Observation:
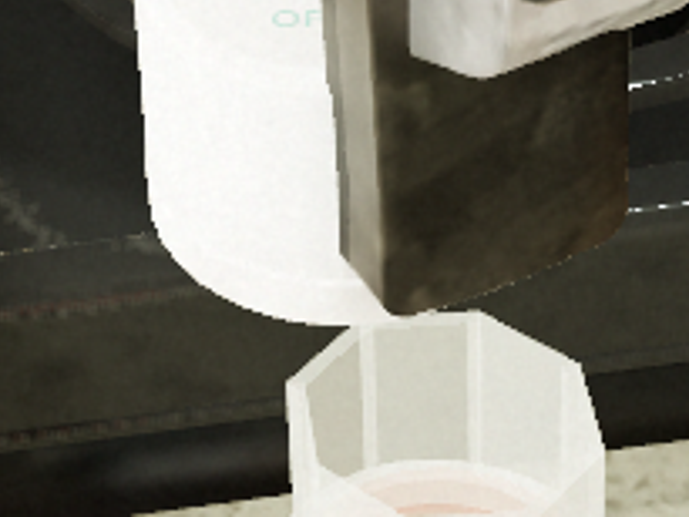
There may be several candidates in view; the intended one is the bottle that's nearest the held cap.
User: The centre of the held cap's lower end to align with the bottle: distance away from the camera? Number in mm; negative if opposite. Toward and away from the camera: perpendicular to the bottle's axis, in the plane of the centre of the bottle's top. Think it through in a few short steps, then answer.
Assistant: Bottom at [337, 194], bottle at [441, 415]
Gap along the axis ≈ 14.4 mm
Pushed straight on, it lands at [342, 327]
Its miss has a component of 85.6 px further from the camera
Scale that way ≈ 8.72 px/mm
Offset = 85.6 / 8.72 = 9.8 mm
=> -9.8
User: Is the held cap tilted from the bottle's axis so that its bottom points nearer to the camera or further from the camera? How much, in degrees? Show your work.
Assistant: Bottom at [337, 194]
10 mm back along its center line: [332, 97]
If it were straight, that would be at [333, 96]
The difference has a component of 0.7 px nearer to the camera
At about 7.93 px/mm, that's 0.7 / 7.93 = 0.1 mm
Its rear end leans asin(0.1 / 10) = 1° that way, so its bottom points further from the camera
=> 1° further
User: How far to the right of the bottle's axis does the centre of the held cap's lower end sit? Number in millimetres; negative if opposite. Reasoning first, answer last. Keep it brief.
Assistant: Bottom at [337, 194], bottle at [441, 415]
Gap along the axis ≈ 14.4 mm
Pushed straight on, it lands at [342, 327]
Its miss has a component of 97.0 px to the left
Scale that way ≈ 12.54 px/mm
Offset = 97.0 / 12.54 = 7.7 mm
=> -7.7
